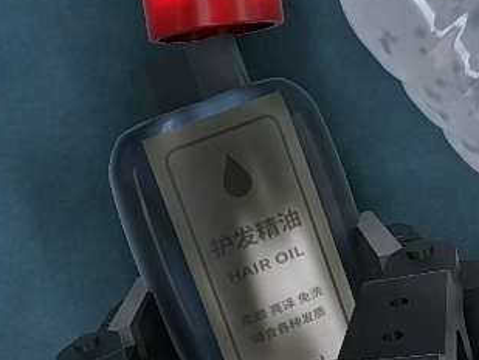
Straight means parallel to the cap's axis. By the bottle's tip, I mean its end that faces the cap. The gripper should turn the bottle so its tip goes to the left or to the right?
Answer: So the tip goes to the right.

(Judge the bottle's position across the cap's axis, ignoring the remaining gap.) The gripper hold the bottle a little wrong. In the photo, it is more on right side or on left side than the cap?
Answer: Left side

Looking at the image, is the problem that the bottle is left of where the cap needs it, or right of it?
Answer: It's left of it.

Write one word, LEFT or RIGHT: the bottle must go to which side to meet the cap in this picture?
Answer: RIGHT
